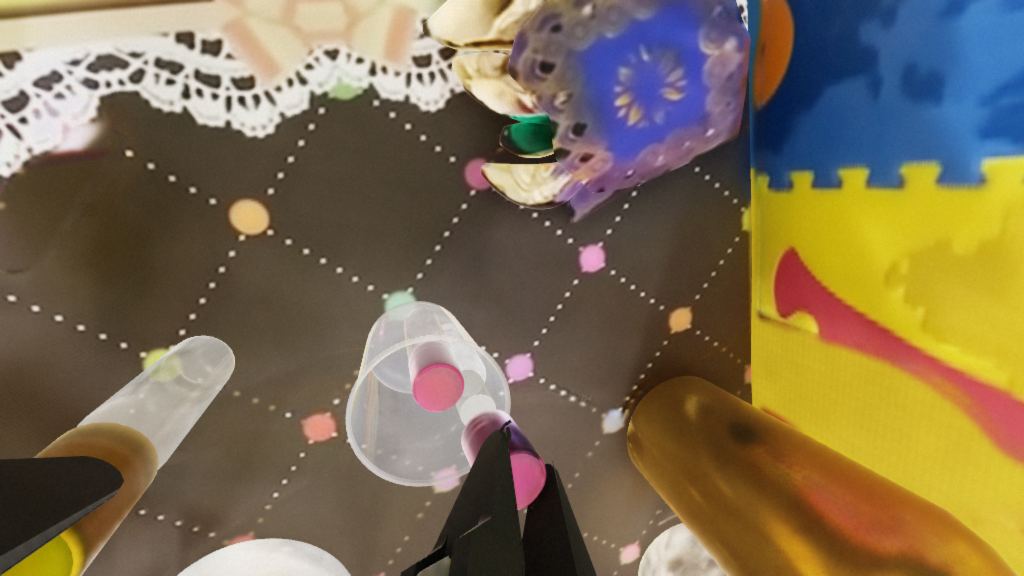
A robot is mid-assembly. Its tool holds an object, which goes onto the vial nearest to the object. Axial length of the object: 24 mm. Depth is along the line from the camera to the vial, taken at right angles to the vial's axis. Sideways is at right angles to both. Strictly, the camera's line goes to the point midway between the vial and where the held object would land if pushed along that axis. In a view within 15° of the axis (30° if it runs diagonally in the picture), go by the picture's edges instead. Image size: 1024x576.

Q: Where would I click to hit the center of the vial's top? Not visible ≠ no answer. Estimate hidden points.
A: [478, 411]
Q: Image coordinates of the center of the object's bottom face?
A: [489, 436]
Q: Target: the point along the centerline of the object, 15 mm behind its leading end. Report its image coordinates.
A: [505, 463]
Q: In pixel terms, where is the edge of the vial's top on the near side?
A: [471, 396]
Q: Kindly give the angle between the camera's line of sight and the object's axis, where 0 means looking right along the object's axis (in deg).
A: 32
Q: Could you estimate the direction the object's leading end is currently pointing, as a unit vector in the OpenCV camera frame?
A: [-0.33, -0.16, 0.93]
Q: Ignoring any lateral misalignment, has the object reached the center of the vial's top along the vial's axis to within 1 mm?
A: No
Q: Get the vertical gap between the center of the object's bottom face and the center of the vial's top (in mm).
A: 18.8
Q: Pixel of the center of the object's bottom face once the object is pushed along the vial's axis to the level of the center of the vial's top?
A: [476, 406]
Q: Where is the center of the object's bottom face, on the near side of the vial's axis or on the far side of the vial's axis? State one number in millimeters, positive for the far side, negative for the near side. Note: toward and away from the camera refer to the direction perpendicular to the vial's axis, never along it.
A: -2.1
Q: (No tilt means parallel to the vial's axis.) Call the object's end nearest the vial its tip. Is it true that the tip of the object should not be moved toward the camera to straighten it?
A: No
